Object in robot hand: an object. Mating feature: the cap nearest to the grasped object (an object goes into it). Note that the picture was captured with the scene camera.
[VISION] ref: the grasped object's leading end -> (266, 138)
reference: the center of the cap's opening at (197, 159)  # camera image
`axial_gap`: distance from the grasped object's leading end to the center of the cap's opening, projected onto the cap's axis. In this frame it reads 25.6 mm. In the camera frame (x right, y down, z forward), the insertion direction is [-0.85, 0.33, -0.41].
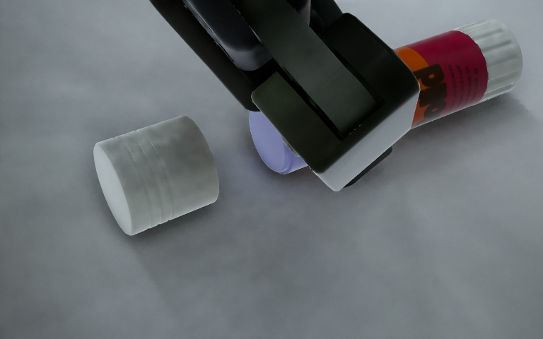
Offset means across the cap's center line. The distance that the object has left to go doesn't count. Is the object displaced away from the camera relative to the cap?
Yes
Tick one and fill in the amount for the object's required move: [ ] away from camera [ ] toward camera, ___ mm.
Toward camera, 1.5 mm
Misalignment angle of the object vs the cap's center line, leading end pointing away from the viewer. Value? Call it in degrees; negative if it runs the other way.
1
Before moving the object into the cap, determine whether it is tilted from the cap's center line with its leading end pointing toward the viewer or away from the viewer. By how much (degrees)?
Away, 1°
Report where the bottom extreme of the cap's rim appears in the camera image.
(212, 199)
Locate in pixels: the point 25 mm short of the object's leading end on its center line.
(329, 115)
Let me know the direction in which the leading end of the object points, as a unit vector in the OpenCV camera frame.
[-0.86, 0.33, -0.40]
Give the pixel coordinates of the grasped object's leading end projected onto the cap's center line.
(267, 133)
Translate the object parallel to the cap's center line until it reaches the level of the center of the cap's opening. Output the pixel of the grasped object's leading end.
(197, 163)
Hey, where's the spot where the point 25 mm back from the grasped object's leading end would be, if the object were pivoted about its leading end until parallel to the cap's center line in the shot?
(328, 115)
